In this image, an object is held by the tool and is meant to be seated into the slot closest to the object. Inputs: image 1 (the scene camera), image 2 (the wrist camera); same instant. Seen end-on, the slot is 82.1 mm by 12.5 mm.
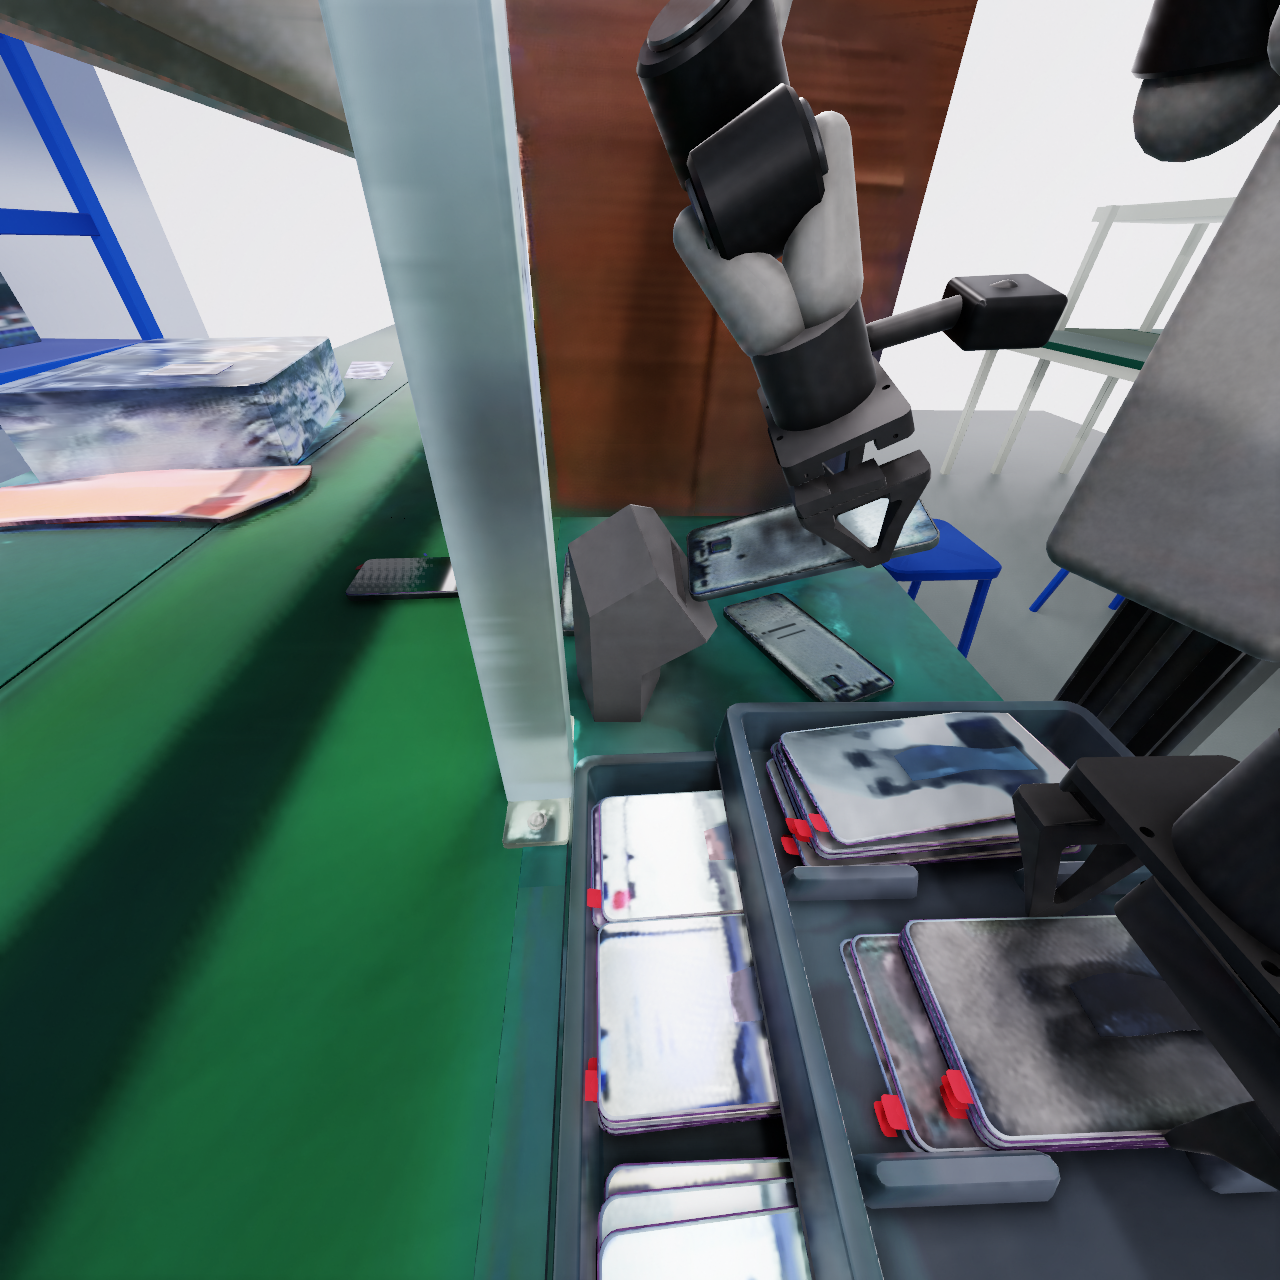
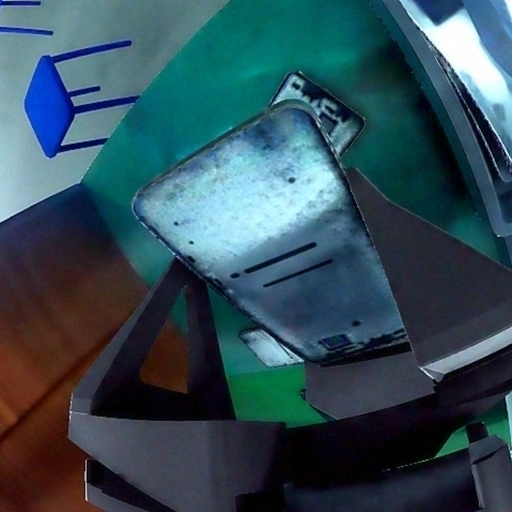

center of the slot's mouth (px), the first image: (678, 570)
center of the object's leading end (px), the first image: (688, 565)
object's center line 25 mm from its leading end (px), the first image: (720, 557)
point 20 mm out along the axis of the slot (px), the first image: (700, 556)
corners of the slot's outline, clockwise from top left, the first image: (670, 539), (678, 550), (686, 605), (677, 593)
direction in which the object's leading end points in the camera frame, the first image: [-0.94, 0.20, 0.28]
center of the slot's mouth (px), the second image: (370, 350)
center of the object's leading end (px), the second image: (364, 347)
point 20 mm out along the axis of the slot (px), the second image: (359, 348)
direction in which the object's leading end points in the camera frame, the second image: [0.49, 0.69, 0.53]
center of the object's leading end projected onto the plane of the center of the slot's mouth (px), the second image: (368, 348)
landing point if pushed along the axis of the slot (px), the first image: (679, 571)

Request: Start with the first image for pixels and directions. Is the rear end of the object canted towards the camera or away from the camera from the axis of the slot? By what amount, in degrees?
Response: 1° away

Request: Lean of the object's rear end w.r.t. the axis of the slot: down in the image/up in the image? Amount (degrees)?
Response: 16° down

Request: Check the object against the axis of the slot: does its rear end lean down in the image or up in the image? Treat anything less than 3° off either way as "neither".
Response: down

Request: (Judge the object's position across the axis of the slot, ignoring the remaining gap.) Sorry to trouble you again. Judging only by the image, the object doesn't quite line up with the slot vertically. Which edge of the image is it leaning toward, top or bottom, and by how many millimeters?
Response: Bottom, 1 mm

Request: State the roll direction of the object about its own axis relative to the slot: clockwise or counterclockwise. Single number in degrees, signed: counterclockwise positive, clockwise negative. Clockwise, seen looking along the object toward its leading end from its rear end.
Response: +9

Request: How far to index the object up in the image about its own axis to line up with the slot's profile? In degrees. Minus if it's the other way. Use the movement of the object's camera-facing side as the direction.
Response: +9

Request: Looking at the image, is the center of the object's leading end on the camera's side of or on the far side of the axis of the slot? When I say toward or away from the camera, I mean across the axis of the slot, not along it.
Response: far side

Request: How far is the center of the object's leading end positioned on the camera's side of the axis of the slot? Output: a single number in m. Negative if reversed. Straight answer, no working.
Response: -0.002

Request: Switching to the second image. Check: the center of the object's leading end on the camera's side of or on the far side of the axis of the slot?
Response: far side

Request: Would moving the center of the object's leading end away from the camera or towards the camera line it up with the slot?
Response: towards
